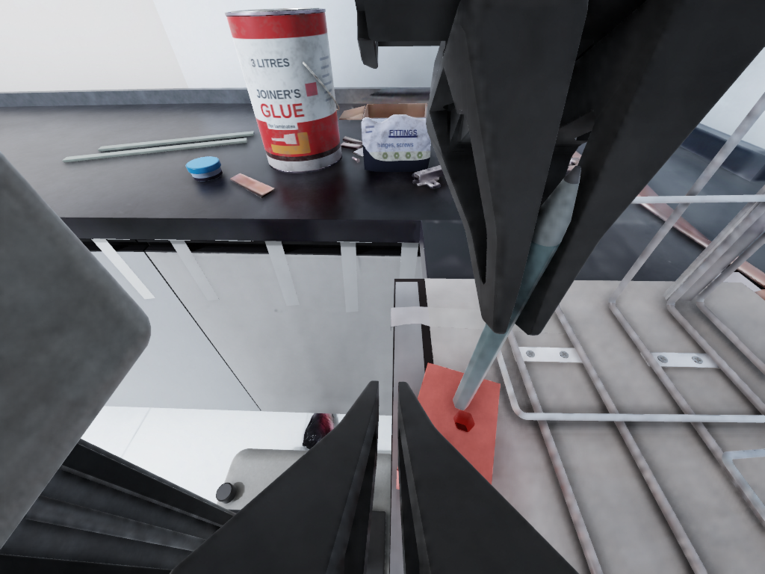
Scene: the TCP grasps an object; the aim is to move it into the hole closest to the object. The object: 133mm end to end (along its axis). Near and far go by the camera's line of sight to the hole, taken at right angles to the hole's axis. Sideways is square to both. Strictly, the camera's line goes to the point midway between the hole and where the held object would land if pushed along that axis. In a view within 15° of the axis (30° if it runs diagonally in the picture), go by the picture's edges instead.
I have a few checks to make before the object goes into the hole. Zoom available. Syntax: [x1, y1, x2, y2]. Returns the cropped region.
[410, 360, 510, 460]
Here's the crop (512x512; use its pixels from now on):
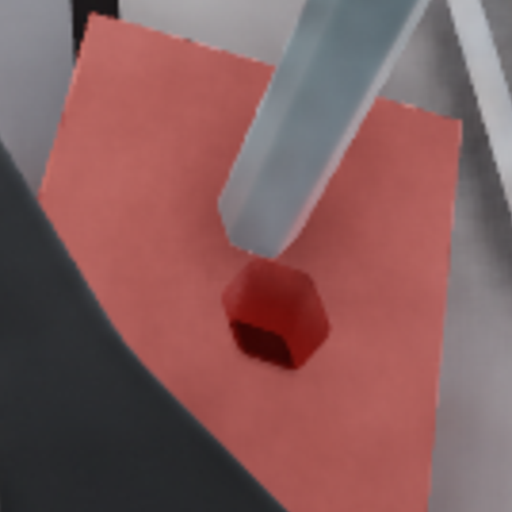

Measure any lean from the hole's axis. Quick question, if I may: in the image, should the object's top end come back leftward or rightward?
It should come back 3° leftward.

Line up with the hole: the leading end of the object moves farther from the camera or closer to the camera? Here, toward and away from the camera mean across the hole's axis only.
Closer

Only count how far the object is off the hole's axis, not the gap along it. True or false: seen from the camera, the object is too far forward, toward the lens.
False

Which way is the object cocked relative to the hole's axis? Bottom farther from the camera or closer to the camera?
Farther
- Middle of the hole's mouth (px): (275,312)
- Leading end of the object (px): (257,218)
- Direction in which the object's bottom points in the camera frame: [0.01, 0.66, 0.75]
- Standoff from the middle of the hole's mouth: 9.3 mm
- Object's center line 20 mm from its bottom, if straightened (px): (290,126)
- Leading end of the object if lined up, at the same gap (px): (290,276)
